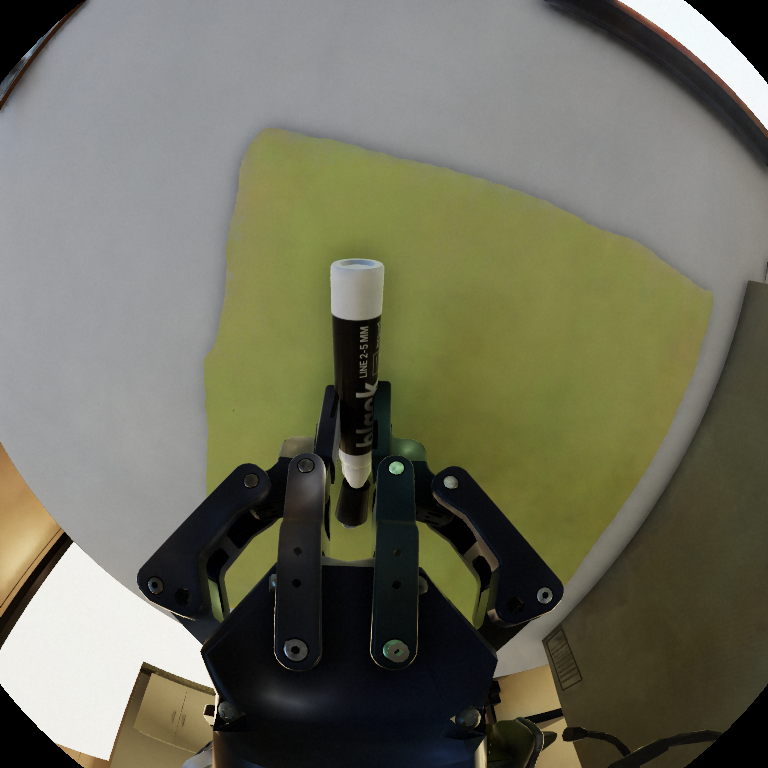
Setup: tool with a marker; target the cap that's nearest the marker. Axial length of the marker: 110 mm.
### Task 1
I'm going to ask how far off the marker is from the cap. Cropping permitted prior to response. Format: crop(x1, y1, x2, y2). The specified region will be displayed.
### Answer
crop(300, 400, 430, 530)
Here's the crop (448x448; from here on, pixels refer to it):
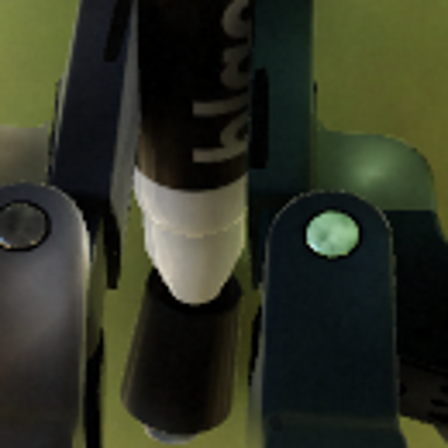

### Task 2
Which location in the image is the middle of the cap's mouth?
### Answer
(194, 287)

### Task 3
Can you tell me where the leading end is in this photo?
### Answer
(195, 283)

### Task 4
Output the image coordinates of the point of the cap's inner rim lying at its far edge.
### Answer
(198, 260)

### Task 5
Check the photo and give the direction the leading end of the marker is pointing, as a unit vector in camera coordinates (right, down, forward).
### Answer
[-0.05, 0.84, 0.54]

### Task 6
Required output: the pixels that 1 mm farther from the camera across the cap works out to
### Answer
3.8

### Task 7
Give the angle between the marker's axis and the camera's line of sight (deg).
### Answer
40

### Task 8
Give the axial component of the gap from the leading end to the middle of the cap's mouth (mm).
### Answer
3

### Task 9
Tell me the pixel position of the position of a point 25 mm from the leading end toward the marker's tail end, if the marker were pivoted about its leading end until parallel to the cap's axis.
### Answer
(218, 142)

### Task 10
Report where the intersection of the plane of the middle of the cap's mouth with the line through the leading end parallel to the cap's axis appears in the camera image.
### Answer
(192, 299)

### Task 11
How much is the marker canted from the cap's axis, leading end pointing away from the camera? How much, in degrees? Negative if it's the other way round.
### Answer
14

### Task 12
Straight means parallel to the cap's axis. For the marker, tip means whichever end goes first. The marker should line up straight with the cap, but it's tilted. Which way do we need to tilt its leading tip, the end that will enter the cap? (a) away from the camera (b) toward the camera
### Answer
b

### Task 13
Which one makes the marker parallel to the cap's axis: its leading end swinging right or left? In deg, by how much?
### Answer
6 deg left

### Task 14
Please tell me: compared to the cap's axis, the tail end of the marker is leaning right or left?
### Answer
Left

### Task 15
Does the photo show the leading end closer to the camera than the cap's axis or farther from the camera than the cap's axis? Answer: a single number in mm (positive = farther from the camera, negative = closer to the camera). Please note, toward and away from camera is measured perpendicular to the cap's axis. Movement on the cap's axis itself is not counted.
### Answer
-3
